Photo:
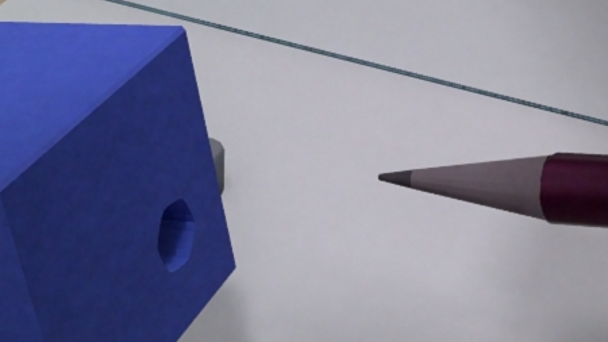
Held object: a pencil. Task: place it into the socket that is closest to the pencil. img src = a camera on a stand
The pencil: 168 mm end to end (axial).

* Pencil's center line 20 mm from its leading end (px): [540, 187]
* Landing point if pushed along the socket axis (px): [190, 163]
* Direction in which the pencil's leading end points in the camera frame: [-0.91, -0.05, 0.41]
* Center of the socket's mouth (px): [176, 235]
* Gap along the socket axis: 26.2 mm
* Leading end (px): [379, 177]

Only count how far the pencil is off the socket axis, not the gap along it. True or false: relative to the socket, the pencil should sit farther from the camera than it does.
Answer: False

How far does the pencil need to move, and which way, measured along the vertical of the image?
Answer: 9.2 mm toward the bottom
